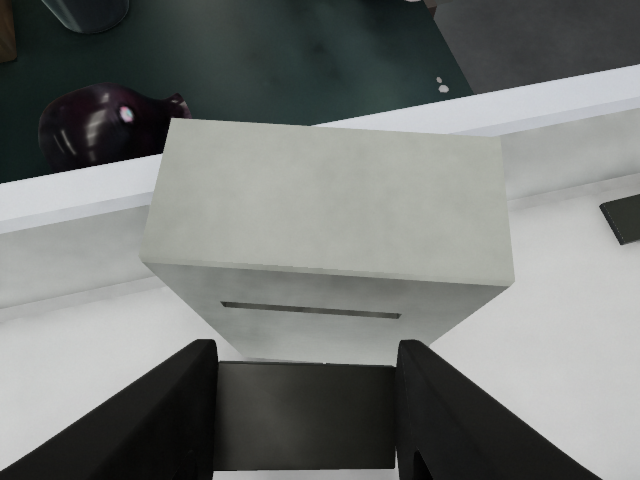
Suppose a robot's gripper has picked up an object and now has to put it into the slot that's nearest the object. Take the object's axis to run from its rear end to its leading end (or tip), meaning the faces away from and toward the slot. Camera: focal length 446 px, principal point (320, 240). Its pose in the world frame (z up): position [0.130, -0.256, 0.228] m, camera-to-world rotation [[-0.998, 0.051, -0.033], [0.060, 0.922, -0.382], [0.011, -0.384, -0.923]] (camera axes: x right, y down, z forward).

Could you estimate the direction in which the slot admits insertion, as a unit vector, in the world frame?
[-0.13, -0.99, 0.00]

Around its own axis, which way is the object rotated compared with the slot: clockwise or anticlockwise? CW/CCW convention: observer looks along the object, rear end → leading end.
Clockwise

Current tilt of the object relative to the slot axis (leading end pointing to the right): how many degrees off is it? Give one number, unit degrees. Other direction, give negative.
-2

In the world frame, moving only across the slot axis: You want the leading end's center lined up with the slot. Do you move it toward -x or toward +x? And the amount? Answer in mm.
0 mm

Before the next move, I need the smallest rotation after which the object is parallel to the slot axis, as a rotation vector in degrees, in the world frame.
[13, -2, -1]

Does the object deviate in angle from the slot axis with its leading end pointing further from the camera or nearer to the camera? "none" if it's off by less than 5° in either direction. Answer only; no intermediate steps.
Nearer

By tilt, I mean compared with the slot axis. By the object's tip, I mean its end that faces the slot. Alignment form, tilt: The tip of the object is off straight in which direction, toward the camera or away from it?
The tip is off straight by 13° toward the camera.

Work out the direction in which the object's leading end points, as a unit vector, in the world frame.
[-0.10, -0.97, 0.23]

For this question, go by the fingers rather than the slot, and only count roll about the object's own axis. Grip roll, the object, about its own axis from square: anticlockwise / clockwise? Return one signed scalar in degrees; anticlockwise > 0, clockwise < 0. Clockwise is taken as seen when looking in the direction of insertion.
-10

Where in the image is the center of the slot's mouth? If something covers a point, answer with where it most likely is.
(310, 310)

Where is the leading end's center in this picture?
(309, 363)

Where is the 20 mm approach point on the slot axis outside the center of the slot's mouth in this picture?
(300, 444)

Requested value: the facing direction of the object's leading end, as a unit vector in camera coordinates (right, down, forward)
[0.05, -0.99, 0.16]

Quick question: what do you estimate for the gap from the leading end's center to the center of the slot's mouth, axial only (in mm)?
8

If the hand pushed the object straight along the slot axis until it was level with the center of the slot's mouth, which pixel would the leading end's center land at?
(313, 310)
